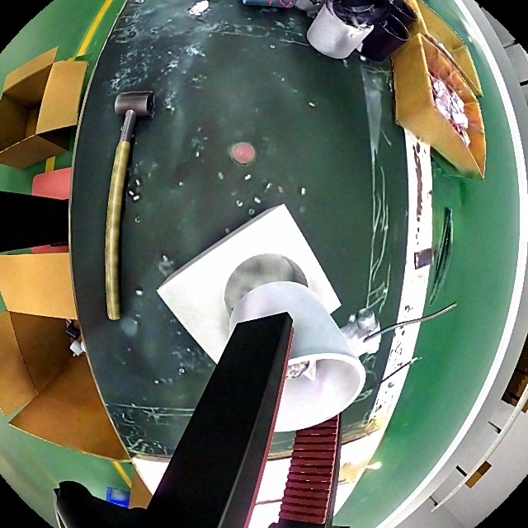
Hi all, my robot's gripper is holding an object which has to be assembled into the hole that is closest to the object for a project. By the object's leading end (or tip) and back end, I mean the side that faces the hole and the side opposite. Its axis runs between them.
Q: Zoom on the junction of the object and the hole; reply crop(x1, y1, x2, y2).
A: crop(120, 240, 380, 500)
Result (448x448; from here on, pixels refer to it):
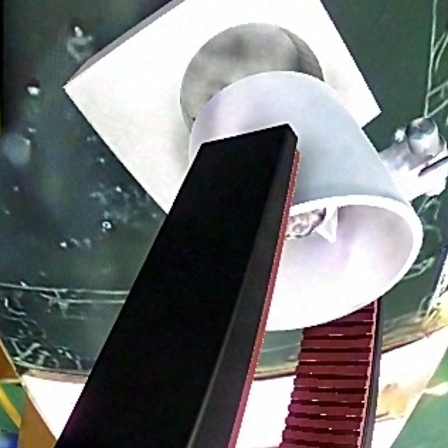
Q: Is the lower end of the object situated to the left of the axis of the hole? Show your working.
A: Leading end at (271, 143), hole at (255, 97)
Gap along the axis ≈ 22.3 mm
Pushed straight in, it lands at (257, 121)
Its miss has a component of 2.2 px right
Scale that way ≈ 2.52 px/mm
Offset = 2.2 / 2.52 = 0.9 mm
Answer: No
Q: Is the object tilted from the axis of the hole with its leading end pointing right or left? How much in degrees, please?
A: Right, 3°
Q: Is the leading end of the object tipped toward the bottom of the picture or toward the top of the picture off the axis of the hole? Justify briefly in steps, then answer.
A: Leading end at (271, 143)
50 mm back along its center line: (308, 262)
If it were straight, that would be at (327, 224)
The difference has a component of 39.8 px toward the bottom of the picture
At about 3.22 px/mm, that's 39.8 / 3.22 = 12.4 mm
Its back end leans asin(12.4 / 50) = 14° that way, so its leading end points toward the top of the picture
Answer: Up
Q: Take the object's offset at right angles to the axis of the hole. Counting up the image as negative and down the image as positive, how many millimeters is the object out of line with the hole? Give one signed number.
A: +9.9 mm
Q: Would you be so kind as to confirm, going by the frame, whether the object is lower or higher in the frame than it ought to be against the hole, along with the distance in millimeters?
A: Lower, 9.9 mm
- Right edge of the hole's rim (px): (324, 92)
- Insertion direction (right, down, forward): [-0.20, -0.15, 0.97]
